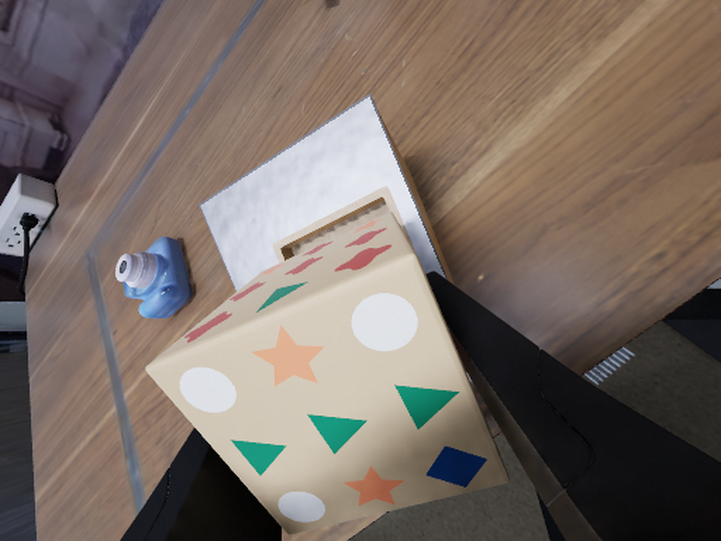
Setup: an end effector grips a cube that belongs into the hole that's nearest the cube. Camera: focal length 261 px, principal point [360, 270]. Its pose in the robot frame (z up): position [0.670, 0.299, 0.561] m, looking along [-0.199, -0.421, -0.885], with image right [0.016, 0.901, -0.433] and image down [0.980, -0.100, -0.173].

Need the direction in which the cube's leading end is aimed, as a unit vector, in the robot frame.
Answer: [-0.51, -0.32, -0.80]

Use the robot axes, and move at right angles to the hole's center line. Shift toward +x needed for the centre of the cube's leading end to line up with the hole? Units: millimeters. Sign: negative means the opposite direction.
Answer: -7.0

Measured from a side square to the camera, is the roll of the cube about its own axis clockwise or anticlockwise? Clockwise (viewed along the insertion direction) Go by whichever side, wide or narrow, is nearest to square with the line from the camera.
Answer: anticlockwise

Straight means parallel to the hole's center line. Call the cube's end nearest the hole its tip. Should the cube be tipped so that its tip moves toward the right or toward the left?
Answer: Its tip should move toward the right.

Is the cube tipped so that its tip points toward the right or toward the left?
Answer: Its tip points toward the left.

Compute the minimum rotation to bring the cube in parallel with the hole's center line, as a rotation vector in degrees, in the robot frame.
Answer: [11, -14, -2]

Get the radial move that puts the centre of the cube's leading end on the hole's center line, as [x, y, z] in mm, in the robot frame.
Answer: [-7.0, -6.0, 3.2]

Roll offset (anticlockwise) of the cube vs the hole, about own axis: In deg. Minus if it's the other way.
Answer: -0.6

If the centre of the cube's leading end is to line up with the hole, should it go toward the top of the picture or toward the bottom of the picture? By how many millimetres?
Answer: up, 6.6 mm

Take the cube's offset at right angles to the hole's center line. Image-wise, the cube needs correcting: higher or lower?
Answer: Higher

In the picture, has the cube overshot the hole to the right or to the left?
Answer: It has overshot to the right.

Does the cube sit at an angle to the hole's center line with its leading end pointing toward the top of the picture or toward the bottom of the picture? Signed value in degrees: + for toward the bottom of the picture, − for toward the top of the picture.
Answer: -11.6
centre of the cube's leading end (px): [355, 304]
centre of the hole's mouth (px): [351, 280]
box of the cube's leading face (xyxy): [260, 210, 444, 377]
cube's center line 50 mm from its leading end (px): [340, 403]
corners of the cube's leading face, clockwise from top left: [260, 271], [392, 210], [444, 335], [326, 377]
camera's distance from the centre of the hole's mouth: 12.4 cm
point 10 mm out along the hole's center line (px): [344, 284]
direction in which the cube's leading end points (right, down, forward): [0.05, -0.33, 0.94]
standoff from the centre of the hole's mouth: 17.4 mm
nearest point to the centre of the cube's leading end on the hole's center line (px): [338, 287]
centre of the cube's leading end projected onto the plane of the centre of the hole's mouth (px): [366, 294]
